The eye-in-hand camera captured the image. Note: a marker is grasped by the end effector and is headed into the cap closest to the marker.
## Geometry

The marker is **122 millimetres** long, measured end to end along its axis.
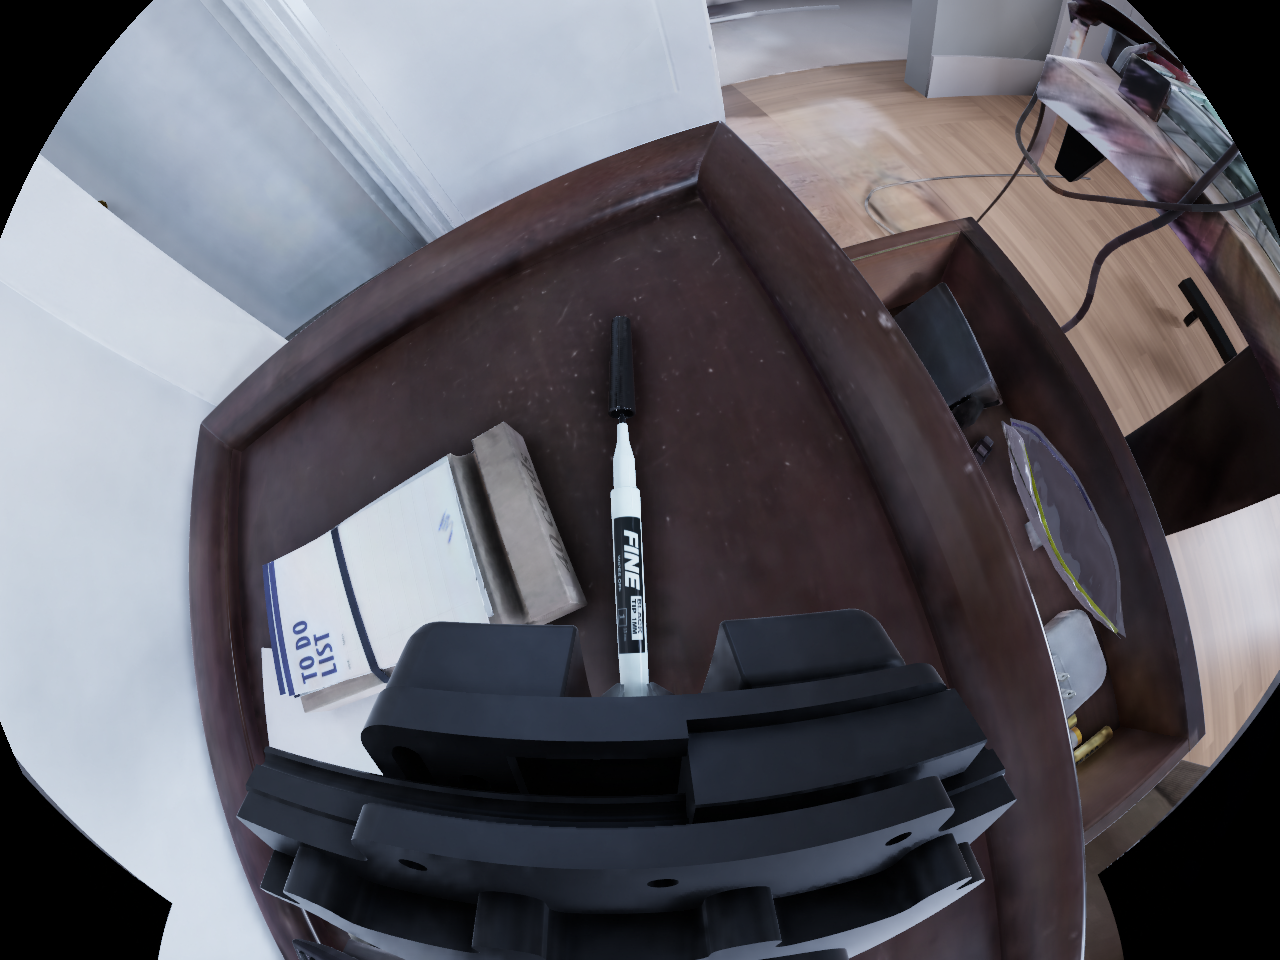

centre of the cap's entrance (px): [621, 414]
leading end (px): [621, 413]
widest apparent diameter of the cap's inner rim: 22 px
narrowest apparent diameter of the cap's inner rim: 9 px
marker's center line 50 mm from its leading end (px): [627, 534]
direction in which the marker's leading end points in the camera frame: [-0.05, -0.93, 0.35]
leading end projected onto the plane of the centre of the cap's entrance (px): [621, 412]
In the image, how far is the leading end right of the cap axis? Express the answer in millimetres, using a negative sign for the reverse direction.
0.0
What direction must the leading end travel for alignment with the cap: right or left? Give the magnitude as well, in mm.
0.0 mm
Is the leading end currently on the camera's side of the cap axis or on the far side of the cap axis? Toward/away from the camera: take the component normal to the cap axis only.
camera's side
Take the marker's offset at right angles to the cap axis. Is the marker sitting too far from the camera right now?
No
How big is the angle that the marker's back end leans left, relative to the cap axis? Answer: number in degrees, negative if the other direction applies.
-1
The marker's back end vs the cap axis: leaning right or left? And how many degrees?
right, 1 deg
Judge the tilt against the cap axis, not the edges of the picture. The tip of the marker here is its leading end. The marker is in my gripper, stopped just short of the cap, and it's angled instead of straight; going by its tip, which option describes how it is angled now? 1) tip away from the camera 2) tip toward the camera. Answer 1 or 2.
1
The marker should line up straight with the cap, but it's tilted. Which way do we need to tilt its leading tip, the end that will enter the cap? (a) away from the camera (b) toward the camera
b
